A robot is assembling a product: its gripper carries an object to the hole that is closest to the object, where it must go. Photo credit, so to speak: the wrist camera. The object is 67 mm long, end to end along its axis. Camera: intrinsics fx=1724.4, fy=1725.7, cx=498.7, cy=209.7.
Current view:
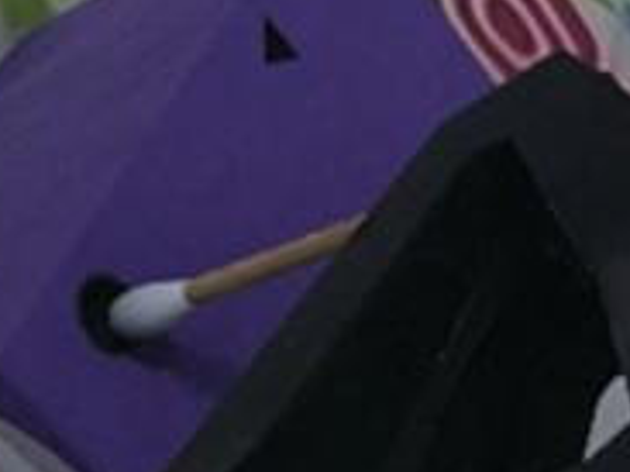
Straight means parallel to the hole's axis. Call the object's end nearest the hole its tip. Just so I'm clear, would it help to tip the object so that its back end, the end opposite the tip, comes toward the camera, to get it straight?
No
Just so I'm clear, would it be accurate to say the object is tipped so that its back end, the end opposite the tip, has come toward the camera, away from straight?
Yes
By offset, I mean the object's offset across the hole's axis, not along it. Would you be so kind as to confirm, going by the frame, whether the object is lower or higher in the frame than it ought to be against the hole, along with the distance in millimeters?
Lower, 0.7 mm
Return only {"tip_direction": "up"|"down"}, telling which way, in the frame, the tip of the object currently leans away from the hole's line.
{"tip_direction": "up"}
